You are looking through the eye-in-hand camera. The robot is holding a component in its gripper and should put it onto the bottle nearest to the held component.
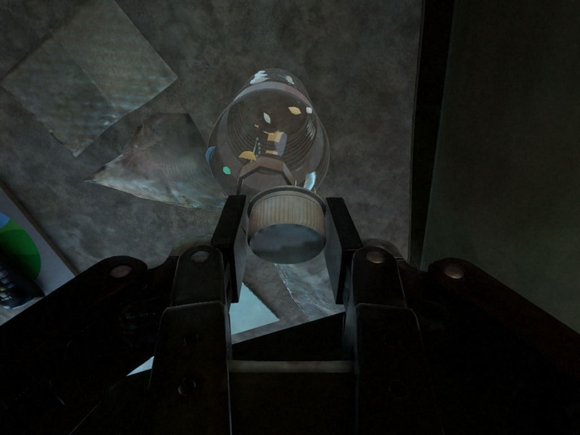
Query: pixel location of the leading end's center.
(286, 212)
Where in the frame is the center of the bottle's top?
(265, 194)
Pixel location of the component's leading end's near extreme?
(289, 184)
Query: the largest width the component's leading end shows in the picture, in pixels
79 px
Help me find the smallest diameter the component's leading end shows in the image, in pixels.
50 px
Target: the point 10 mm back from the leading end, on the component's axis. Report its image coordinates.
(286, 233)
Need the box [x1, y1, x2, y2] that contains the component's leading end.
[247, 184, 326, 234]
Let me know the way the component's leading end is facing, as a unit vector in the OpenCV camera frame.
[0.00, -0.79, 0.62]
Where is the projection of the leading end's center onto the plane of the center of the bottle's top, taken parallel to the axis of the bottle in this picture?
(286, 202)
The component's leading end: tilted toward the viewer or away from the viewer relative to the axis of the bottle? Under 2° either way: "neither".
Toward
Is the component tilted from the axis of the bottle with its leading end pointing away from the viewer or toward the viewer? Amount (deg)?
Toward, 22°
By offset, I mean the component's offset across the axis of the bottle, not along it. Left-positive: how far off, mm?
-9 mm
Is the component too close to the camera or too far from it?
Too far
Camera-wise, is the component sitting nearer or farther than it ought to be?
farther
